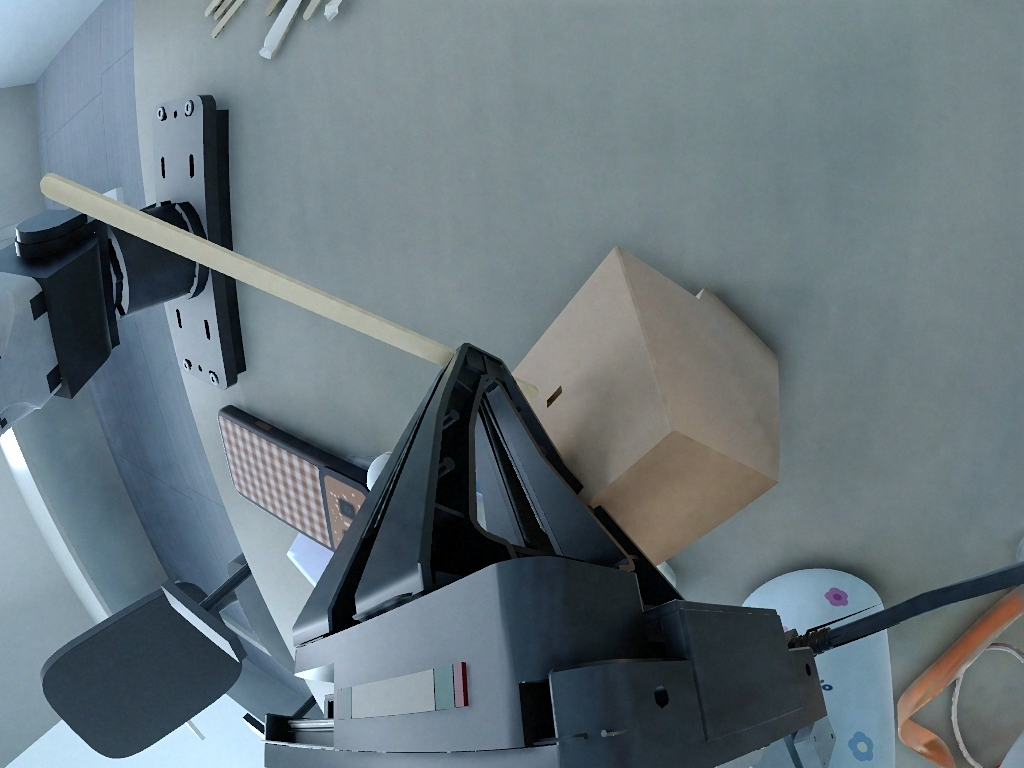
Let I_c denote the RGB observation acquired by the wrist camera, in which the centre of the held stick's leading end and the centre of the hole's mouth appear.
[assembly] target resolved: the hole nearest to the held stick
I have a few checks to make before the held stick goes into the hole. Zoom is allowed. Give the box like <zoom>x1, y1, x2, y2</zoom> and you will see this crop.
<zoom>490, 350, 590, 450</zoom>
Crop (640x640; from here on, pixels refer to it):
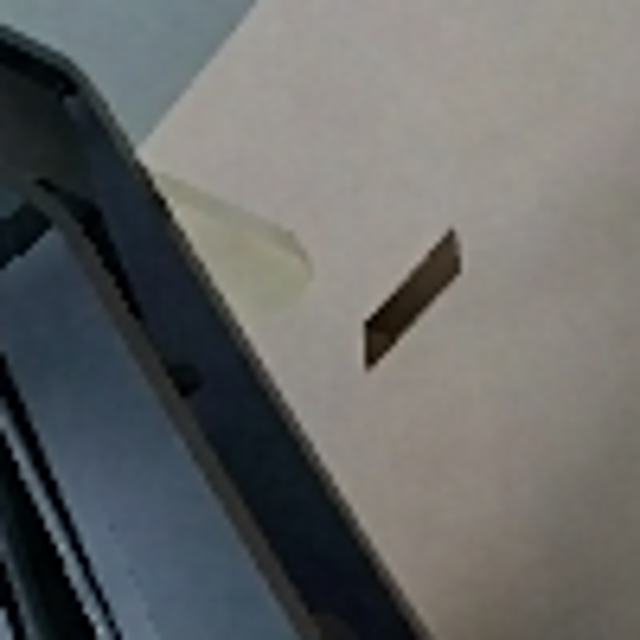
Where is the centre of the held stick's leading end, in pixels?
[291, 293]
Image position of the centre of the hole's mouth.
[411, 299]
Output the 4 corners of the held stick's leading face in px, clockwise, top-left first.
[254, 308], [325, 253], [330, 278], [258, 333]
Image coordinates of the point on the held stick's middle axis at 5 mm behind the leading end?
[210, 258]
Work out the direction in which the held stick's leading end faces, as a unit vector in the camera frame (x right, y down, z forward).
[0.75, 0.33, 0.57]
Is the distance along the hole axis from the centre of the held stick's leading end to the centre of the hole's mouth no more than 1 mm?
No
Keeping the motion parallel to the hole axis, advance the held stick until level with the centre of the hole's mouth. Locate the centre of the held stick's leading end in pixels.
[392, 339]
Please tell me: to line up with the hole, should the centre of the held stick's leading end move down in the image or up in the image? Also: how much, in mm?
2 mm up
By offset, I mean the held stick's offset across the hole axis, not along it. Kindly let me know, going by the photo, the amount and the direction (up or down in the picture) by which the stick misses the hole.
Down, 2 mm
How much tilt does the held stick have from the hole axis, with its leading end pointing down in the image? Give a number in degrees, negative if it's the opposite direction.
-1
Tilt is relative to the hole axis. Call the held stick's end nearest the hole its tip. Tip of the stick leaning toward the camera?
No
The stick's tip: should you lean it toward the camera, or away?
toward
